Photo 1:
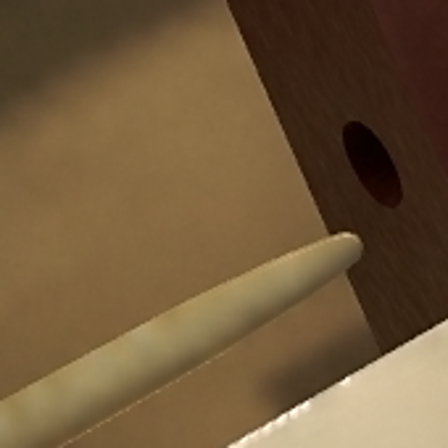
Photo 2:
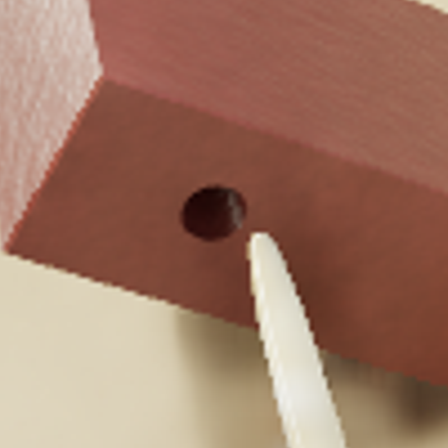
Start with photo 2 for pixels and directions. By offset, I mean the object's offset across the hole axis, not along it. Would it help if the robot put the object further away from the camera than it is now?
No
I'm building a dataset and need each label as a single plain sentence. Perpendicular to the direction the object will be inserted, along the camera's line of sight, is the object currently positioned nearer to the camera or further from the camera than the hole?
It is positioned further from the camera.
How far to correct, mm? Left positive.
4 mm
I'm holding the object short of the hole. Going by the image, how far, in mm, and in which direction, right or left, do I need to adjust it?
4 mm, left
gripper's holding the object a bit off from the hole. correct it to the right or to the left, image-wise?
to the left
